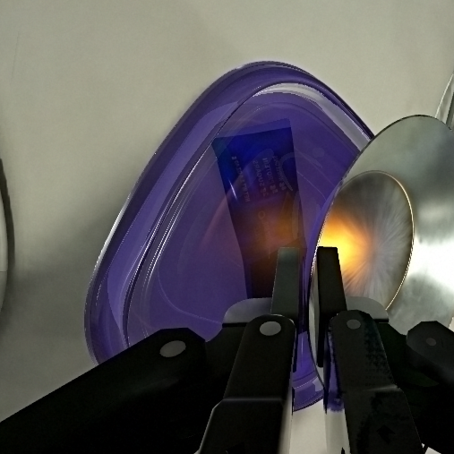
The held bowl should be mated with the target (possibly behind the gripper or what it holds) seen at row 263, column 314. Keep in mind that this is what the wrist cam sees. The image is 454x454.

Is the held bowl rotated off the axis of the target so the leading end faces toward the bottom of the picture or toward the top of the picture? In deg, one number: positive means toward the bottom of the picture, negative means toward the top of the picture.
1
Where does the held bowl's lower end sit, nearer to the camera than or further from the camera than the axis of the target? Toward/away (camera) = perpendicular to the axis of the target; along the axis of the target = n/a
Further
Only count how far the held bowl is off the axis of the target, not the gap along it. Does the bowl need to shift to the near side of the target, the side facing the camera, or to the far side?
near
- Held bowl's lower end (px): (368, 253)
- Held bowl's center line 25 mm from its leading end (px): (409, 264)
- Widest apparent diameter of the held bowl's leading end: 175 px
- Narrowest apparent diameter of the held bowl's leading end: 105 px
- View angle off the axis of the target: 46 deg
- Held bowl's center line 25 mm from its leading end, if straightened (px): (409, 266)
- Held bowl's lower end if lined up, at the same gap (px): (347, 276)
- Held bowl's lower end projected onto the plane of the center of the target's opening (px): (335, 243)
